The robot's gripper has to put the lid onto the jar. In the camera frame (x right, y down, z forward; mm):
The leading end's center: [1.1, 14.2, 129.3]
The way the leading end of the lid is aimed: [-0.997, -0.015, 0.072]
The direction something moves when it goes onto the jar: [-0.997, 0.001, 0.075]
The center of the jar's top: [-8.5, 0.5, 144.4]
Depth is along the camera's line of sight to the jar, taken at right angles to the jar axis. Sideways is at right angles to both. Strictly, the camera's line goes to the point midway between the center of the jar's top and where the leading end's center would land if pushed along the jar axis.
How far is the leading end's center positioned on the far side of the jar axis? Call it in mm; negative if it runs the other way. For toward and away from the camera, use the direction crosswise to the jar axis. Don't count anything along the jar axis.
-13.5

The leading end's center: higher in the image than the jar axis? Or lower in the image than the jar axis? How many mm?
14.5 mm lower

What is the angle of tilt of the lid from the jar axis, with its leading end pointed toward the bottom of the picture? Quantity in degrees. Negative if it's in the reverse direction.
-1
